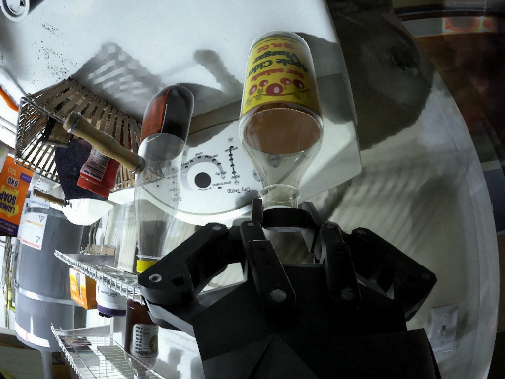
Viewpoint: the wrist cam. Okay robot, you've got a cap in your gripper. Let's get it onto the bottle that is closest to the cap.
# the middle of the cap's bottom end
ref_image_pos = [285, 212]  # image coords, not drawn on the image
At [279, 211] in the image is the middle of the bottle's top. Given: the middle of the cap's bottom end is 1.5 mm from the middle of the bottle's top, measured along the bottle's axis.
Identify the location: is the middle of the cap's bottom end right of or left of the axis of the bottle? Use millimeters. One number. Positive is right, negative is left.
4

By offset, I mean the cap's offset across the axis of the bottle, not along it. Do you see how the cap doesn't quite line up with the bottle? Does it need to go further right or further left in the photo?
It needs to go further left.

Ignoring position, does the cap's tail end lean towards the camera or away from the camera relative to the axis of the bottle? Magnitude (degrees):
away, 4°

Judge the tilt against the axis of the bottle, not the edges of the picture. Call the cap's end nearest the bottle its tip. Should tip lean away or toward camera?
away

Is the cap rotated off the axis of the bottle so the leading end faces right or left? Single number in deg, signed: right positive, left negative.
0

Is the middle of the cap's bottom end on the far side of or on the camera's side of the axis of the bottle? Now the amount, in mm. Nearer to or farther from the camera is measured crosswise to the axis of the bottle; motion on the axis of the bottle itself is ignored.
Unclear from this view: probably between 10 mm to the camera's side and 1 mm to the far side. A closer look or another angle would help.

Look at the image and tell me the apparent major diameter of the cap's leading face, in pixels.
44 px

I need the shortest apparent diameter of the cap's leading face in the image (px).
9 px

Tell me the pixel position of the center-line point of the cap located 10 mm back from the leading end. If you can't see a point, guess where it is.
[285, 226]

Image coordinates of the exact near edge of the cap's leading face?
[285, 207]

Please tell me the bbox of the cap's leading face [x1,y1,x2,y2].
[263, 207, 307, 216]

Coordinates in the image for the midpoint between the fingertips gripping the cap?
[281, 211]

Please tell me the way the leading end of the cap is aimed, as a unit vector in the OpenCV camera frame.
[0.05, -0.95, 0.29]

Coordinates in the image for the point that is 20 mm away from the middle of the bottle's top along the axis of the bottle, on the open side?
[279, 239]

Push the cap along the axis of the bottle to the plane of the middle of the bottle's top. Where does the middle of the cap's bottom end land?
[285, 210]
